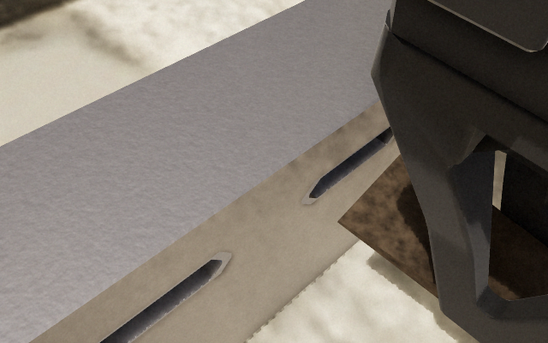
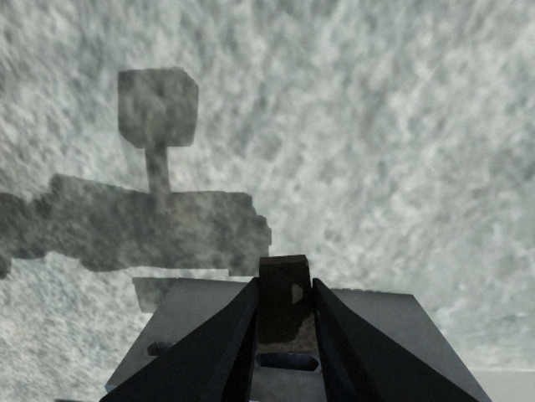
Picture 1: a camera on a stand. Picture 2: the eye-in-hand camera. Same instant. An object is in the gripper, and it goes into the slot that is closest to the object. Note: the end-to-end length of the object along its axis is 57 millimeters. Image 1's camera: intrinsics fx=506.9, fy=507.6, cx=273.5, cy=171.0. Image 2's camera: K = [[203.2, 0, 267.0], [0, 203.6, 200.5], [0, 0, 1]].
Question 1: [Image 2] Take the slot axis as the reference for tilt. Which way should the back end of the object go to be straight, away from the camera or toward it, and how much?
Toward the camera, 9 degrees.

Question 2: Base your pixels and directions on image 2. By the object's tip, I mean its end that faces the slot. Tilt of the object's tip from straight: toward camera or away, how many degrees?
Toward, 9°

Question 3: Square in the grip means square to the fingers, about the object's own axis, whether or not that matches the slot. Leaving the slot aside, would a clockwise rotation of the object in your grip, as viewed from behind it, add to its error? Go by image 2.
No

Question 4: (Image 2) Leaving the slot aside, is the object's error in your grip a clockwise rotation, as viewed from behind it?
No

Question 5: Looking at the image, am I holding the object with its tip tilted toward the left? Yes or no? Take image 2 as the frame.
No

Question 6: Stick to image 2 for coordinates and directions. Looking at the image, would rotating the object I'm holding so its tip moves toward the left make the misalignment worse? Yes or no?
No

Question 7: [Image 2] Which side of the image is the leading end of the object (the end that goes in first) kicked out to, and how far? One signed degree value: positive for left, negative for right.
-6°

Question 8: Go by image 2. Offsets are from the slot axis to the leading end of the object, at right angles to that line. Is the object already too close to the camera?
No

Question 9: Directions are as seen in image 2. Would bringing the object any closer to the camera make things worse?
No
